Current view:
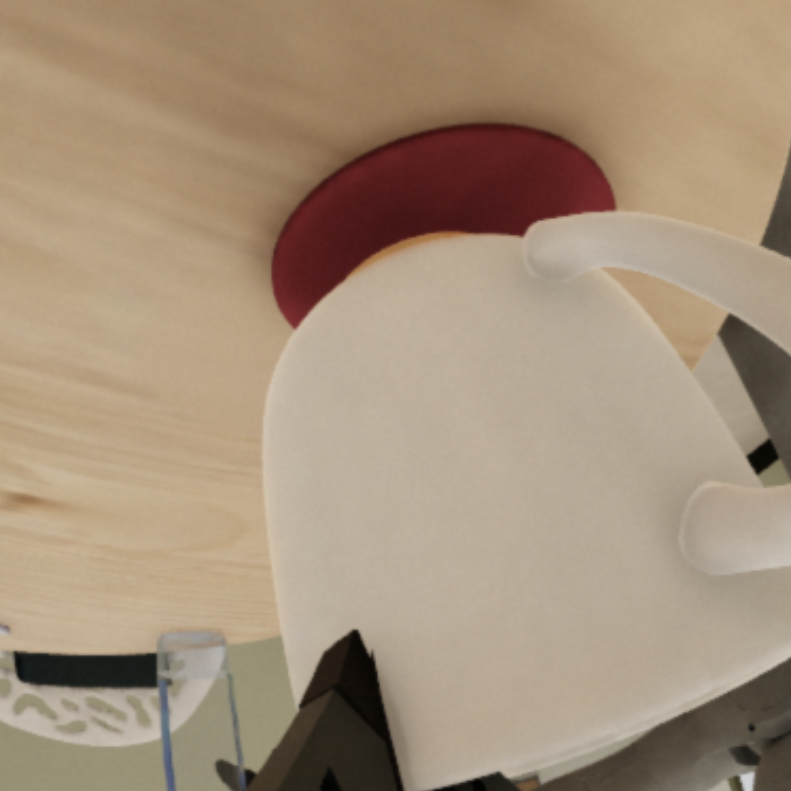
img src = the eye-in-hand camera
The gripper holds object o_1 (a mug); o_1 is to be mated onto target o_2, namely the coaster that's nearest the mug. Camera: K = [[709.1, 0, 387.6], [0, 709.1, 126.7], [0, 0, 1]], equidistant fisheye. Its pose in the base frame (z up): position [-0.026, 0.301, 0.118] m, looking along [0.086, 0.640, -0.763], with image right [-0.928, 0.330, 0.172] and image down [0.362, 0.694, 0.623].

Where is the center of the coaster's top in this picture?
[451, 269]

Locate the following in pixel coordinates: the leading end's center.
[426, 304]

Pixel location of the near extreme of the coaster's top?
[418, 140]

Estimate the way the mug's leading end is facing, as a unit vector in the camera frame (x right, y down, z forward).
[-0.22, -0.55, 0.81]

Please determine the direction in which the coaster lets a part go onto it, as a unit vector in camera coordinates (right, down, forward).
[-0.17, -0.62, 0.76]

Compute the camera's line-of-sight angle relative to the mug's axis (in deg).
51

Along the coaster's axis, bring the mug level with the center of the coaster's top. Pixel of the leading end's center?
[412, 251]

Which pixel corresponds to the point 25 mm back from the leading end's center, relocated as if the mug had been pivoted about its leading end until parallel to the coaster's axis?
[450, 394]

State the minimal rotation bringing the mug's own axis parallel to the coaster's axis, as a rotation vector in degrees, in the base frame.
[-4, 4, 0]

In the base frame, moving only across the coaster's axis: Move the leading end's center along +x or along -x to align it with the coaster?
-x

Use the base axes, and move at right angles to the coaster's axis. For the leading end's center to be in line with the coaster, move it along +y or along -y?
+y

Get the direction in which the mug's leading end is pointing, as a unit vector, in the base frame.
[0.08, 0.06, -1.00]

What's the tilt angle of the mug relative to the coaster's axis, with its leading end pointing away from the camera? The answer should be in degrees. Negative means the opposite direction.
+4

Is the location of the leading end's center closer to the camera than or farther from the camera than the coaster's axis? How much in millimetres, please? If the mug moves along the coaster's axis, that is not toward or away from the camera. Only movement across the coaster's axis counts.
12 mm closer

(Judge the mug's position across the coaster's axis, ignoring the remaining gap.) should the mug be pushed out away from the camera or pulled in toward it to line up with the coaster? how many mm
pushed out away from the camera, 12 mm

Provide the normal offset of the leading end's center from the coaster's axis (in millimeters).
15
